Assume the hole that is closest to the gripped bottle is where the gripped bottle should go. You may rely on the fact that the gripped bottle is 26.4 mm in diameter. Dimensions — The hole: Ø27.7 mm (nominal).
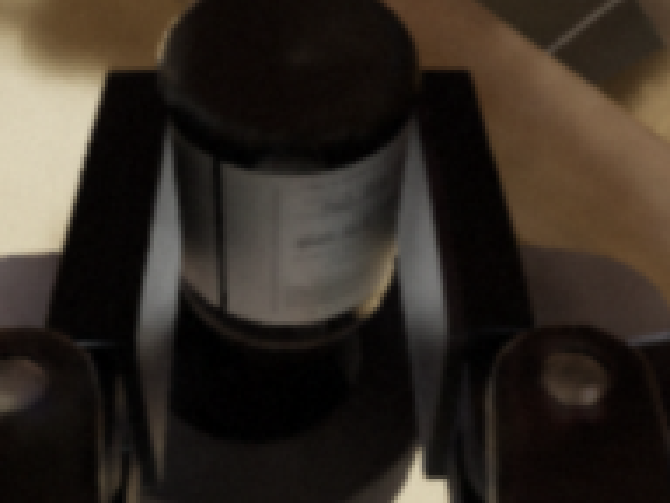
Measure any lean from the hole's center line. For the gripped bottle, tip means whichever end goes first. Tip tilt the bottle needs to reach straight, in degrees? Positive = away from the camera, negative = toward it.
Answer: +4°
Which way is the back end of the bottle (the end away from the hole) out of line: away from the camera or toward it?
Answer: Away from the camera
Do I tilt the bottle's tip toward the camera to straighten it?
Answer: No.
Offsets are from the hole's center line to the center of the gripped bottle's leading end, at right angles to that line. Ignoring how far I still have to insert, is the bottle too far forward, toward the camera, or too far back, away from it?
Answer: It's too far back.
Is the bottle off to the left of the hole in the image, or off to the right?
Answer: It's off to the right.
